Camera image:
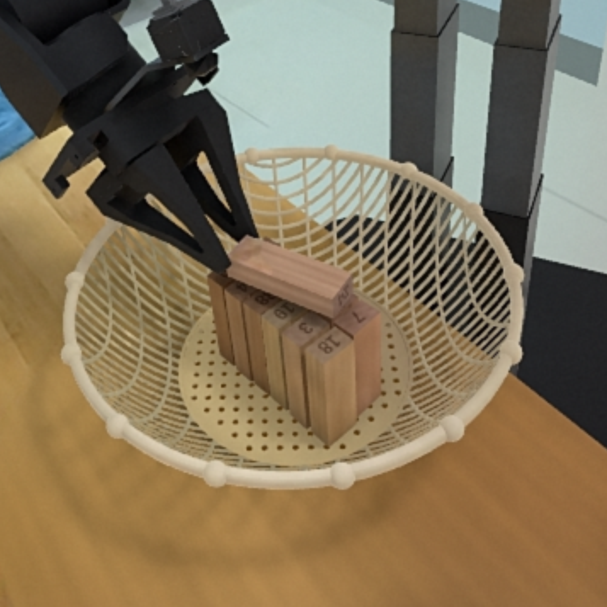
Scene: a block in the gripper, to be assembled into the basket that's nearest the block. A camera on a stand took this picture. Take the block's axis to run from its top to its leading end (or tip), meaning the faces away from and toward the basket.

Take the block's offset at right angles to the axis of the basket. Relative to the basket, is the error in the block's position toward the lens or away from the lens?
Toward the lens
